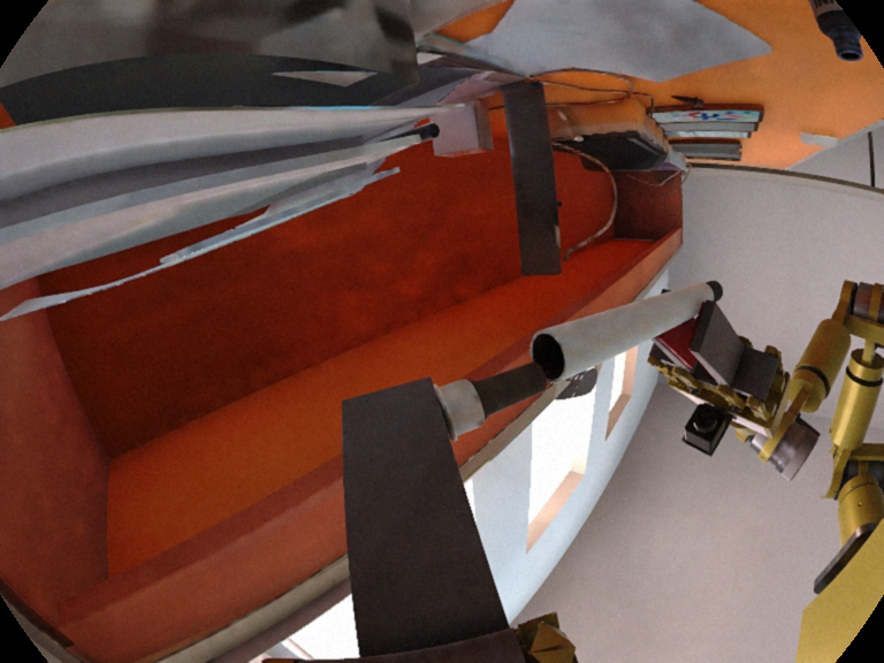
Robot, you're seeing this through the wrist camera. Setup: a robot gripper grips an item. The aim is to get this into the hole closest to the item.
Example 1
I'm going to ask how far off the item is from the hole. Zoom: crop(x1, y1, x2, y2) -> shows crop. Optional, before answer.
crop(380, 260, 590, 470)
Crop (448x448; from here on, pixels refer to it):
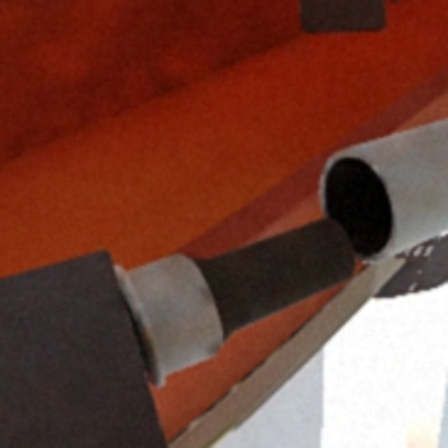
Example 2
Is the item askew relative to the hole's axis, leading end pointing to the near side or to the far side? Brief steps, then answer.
If it were straight, the item would be seen about 53° from end-on
It's seen about 67° from end-on
Its tail end leans 67 - 53 = 14° to the far side, so its leading end points to the near side
Answer: Near side
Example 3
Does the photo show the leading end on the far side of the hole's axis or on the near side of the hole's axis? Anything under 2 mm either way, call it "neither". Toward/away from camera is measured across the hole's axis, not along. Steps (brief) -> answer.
Leading end at (340, 246), hole at (356, 207)
Gap along the axis ≈ 4.8 mm
Pushed straight in, it lands at (368, 235)
Its miss has a component of 1.2 px to the near side
Scale that way ≈ 4.88 px/mm
Offset = 1.2 / 4.88 = 0.2 mm
Answer: neither
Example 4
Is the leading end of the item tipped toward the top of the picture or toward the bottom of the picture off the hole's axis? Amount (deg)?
Up, 1°
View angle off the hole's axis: 51°
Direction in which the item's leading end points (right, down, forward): [0.93, -0.31, 0.19]
